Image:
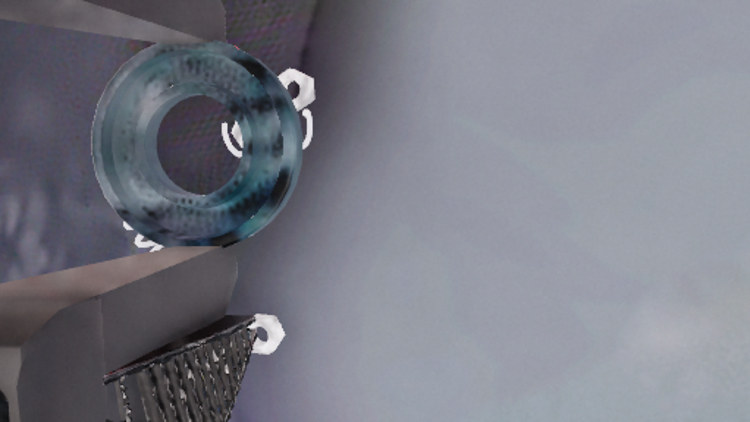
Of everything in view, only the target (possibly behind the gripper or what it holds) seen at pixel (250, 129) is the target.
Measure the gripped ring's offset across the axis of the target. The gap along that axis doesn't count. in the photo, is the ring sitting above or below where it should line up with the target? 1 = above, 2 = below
2
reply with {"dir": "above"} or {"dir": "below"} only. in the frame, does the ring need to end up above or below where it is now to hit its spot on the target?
{"dir": "above"}
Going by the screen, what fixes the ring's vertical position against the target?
Bring it higher
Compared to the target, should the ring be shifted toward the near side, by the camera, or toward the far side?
Toward the near side, 9 mm.
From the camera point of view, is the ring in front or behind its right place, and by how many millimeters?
Behind, 9 mm
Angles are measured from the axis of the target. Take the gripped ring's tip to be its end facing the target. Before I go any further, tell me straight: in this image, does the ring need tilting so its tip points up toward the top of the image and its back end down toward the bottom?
Yes
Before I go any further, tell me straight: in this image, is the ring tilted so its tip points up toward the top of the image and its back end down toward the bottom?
No
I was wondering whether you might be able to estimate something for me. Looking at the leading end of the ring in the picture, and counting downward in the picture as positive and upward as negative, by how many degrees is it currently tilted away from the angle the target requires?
+2°
